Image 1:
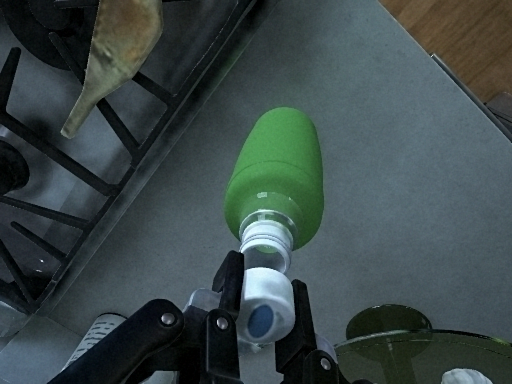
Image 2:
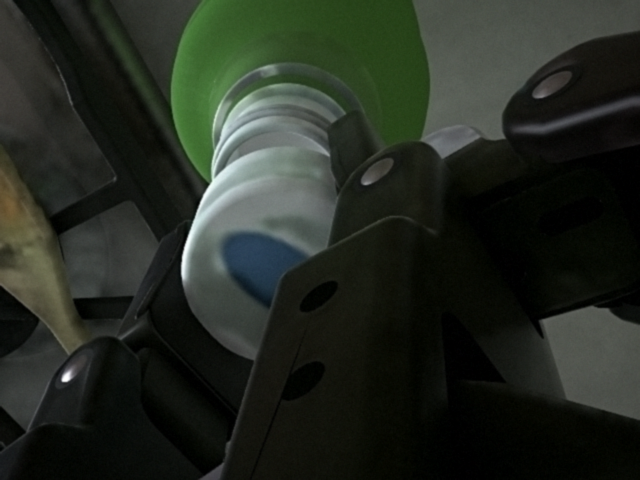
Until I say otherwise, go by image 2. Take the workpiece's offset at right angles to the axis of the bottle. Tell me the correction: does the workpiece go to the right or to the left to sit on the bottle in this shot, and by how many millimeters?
To the left, 2.4 millimeters
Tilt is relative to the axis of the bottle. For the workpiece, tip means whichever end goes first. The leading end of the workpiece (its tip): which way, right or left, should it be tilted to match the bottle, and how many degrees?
Right, 2°
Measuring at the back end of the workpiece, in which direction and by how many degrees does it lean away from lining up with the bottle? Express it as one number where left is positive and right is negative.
-2°
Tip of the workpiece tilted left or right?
Left
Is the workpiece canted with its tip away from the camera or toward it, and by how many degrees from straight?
Tip away from the camera, 6°
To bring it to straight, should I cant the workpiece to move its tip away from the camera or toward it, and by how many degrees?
Tip toward the camera, 6°
